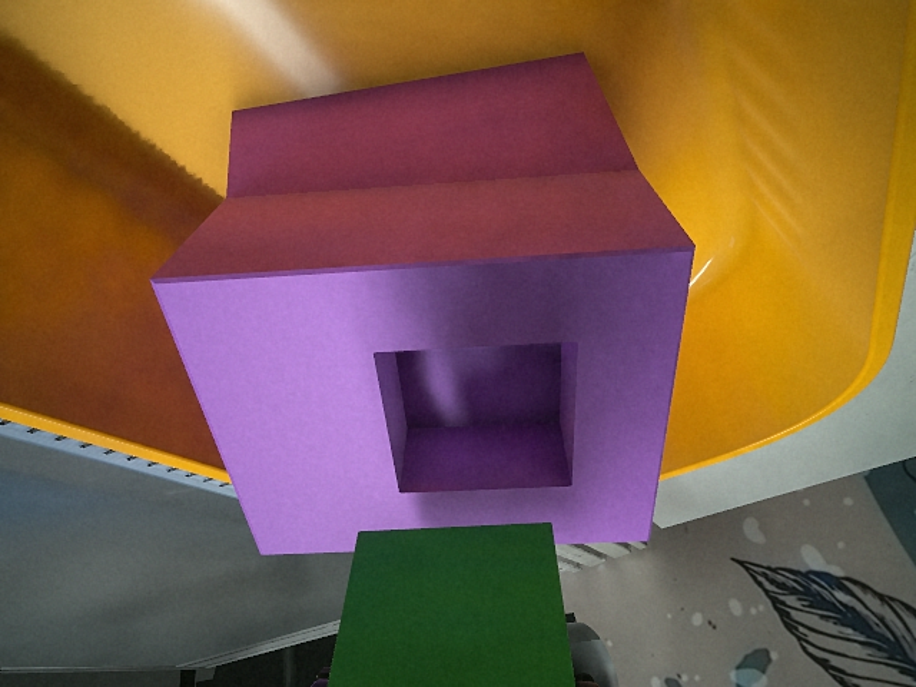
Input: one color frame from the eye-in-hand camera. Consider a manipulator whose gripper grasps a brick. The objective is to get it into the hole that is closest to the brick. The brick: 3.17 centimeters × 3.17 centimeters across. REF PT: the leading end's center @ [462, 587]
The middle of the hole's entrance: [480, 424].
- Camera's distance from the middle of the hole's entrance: 11.0 cm
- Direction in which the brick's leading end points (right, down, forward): [0.02, -0.54, 0.84]
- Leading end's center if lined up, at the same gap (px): [481, 502]
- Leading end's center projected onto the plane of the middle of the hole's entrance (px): [463, 506]
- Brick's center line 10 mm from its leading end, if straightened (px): [461, 642]
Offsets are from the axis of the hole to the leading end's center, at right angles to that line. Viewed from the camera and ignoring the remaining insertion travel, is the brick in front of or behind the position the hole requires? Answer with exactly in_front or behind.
behind
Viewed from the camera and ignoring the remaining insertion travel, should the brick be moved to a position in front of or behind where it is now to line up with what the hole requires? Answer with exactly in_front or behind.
in_front
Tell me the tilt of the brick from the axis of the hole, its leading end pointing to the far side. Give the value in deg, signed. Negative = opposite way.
1
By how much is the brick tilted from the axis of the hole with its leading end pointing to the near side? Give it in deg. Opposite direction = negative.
-1
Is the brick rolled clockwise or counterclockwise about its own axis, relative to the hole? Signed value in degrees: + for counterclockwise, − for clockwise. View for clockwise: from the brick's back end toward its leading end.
1
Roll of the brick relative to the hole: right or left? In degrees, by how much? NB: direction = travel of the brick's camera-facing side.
Left, 1 degree
